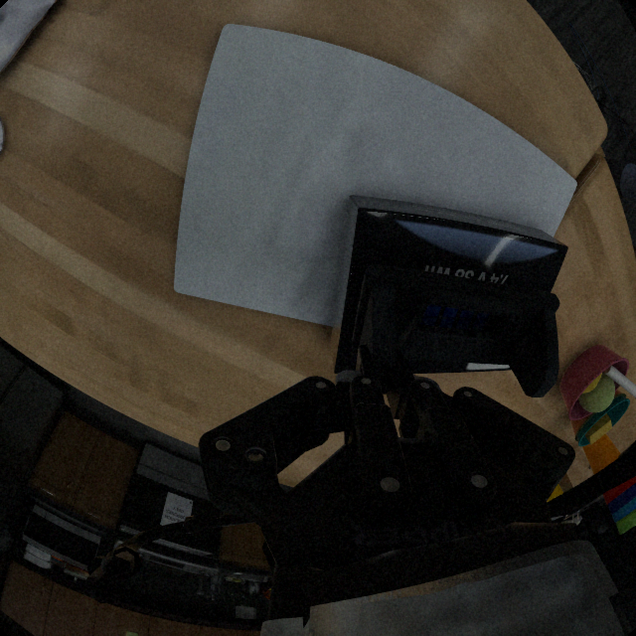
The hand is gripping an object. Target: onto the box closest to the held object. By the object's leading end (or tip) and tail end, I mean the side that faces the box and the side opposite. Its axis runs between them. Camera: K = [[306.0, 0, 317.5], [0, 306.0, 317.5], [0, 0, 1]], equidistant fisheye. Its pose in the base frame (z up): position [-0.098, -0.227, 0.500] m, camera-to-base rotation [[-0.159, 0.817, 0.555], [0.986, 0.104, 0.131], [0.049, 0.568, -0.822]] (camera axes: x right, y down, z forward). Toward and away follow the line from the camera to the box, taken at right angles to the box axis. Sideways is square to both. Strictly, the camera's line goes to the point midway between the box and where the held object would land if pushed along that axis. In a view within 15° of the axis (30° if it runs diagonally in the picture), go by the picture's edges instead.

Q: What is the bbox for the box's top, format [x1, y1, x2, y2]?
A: [334, 209, 569, 374]
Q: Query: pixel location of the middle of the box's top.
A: [461, 310]
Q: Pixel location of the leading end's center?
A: [459, 317]
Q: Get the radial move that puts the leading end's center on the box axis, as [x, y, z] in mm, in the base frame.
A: [5.1, 14.2, 0.0]
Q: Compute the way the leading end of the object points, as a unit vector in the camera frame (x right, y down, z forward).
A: [0.08, -0.71, 0.70]
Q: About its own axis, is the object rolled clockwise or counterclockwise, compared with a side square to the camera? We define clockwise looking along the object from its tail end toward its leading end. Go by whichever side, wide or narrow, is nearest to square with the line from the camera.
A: clockwise
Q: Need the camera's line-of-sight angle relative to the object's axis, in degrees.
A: 48°
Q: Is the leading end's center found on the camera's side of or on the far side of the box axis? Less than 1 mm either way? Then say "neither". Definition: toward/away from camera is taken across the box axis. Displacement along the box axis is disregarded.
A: camera's side
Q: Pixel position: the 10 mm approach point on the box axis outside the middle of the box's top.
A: [467, 318]
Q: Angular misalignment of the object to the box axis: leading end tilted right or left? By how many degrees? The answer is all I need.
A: right, 13°
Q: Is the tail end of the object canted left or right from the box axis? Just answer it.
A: left
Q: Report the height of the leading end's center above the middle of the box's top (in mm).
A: 18.9 mm
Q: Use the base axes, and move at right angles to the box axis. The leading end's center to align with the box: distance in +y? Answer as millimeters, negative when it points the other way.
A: 14.2
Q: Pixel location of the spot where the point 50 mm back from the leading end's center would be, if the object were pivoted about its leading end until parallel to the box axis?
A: [494, 370]
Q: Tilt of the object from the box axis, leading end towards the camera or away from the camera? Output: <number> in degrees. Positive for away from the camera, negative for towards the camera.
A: -2
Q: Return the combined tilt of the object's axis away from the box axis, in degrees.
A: 13°
